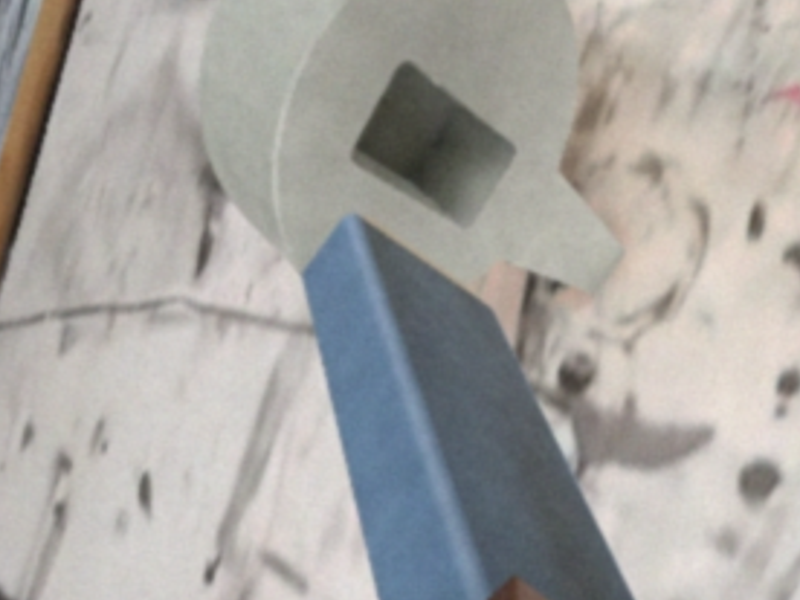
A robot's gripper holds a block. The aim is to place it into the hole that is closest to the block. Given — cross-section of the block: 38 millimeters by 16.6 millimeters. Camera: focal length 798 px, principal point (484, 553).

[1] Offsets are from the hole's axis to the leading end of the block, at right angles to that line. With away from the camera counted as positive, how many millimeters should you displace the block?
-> 16.3 mm
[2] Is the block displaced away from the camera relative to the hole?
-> No
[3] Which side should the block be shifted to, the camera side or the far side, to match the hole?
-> The far side, 16.3 mm.
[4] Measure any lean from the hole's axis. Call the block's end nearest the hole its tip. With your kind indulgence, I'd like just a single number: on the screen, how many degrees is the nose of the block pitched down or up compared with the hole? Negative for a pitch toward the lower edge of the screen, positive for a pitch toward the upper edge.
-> +12.4°
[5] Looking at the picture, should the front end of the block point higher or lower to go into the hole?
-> lower
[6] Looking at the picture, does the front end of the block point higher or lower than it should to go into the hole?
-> higher
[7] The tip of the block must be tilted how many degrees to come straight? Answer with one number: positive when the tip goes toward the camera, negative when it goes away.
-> +19.9°
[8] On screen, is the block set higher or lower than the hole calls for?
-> lower
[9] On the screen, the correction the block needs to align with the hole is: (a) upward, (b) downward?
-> (a) upward
